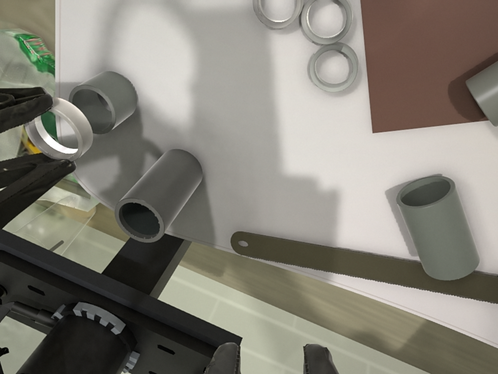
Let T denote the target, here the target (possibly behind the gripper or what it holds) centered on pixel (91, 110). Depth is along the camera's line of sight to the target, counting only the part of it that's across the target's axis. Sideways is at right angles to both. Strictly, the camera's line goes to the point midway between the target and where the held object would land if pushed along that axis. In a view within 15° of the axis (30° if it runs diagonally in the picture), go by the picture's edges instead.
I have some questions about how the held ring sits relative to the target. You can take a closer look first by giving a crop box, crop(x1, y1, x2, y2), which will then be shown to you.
crop(0, 10, 210, 220)
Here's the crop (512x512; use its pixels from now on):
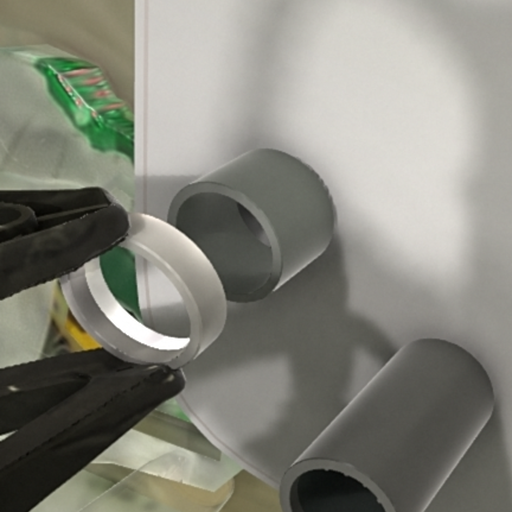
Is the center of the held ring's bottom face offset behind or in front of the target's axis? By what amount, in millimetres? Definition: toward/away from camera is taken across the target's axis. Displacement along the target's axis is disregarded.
12 mm in front
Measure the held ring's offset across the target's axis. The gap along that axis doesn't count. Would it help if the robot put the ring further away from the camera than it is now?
Yes
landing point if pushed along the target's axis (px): (259, 215)
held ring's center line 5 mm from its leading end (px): (140, 296)
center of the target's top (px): (223, 244)
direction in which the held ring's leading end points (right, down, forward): [0.27, -0.58, 0.77]
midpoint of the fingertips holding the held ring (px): (149, 291)
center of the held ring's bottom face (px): (158, 282)
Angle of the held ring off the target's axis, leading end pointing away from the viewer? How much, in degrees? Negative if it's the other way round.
-2
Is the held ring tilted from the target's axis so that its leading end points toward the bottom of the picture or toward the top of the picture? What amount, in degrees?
3° up
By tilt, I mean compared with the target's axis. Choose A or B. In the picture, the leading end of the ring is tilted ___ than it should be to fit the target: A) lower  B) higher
B
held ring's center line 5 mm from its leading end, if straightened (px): (139, 294)
